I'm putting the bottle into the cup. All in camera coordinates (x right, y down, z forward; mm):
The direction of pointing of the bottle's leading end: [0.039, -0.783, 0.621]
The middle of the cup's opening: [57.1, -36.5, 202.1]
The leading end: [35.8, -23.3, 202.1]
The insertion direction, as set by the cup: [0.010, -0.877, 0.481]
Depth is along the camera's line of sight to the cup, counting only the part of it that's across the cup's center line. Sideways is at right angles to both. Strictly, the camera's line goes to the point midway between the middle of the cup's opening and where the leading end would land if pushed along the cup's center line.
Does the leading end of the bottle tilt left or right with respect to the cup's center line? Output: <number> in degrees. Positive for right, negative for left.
-1
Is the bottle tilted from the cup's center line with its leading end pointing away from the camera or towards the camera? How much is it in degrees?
away, 10 deg
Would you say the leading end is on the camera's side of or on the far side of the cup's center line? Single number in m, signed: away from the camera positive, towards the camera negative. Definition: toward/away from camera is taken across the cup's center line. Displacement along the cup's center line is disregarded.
0.001
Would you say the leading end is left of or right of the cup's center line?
left
